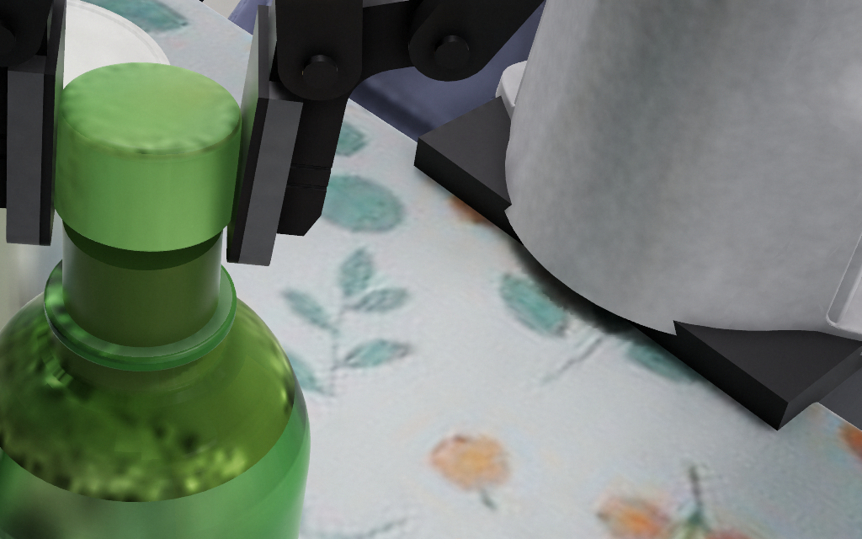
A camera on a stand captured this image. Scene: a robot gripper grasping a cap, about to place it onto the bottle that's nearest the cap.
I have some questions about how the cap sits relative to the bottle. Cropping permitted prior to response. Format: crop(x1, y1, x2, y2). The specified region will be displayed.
crop(0, 10, 290, 300)
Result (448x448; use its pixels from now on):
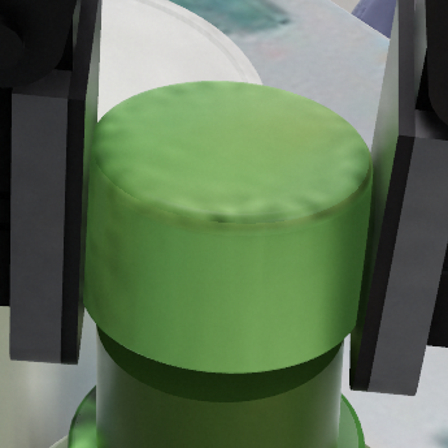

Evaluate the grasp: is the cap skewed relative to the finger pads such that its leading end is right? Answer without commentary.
Yes

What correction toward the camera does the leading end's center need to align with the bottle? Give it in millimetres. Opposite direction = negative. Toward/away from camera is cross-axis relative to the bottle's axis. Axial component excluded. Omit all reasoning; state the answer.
0

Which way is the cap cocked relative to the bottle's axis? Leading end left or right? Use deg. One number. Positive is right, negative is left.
-1

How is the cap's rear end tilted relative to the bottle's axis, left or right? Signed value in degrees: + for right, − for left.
1

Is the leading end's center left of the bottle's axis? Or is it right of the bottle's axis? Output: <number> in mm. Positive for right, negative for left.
0

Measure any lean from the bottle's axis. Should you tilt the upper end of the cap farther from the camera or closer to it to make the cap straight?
closer

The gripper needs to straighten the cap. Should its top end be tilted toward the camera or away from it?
toward
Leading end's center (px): (222, 293)
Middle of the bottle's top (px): (221, 319)
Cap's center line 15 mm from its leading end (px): (230, 170)
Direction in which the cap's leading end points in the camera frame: [-0.15, 0.81, 0.57]
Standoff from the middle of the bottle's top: 4 mm
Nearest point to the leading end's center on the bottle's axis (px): (222, 293)
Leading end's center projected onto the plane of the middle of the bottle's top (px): (221, 320)
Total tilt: 6 deg
